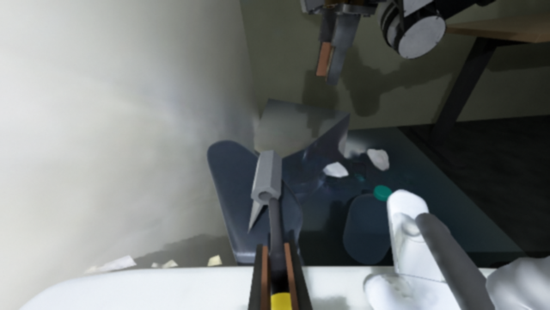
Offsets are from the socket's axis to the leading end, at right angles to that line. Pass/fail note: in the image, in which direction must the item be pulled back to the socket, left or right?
Left
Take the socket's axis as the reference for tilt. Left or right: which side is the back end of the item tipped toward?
Right
